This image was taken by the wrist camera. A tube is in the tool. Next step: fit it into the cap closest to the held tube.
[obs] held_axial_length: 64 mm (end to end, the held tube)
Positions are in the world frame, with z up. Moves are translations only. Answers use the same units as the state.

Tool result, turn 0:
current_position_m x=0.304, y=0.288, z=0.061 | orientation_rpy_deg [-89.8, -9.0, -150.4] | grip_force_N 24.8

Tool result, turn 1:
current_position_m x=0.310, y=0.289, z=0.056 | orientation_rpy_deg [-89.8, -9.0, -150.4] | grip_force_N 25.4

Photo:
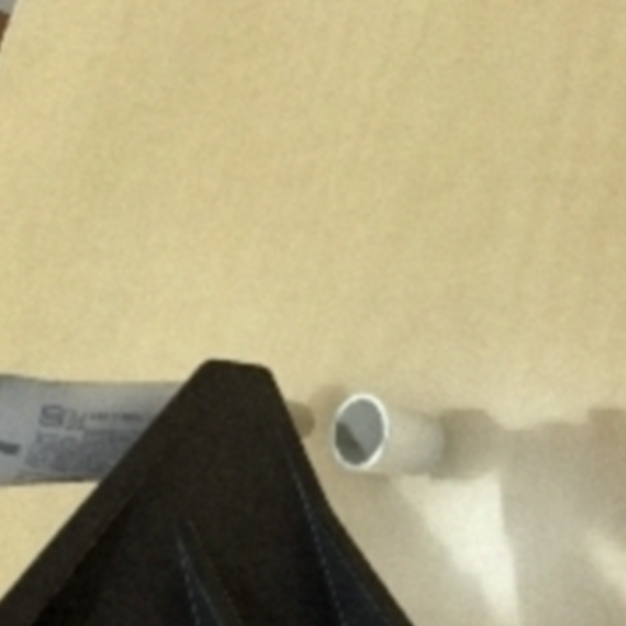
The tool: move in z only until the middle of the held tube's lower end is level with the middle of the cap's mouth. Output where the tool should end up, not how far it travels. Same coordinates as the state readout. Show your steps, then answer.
Now at x=0.310, y=0.289, z=0.056
Move by x=0.000, y=0.000, z=-0.014
x: 0.310 + 0.000 = 0.310
y: 0.289 + 0.000 = 0.289
z: 0.056 - 0.014 = 0.042
Answer: x=0.310, y=0.289, z=0.042
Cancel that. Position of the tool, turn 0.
x=0.304, y=0.288, z=0.061
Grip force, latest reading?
25.4 N
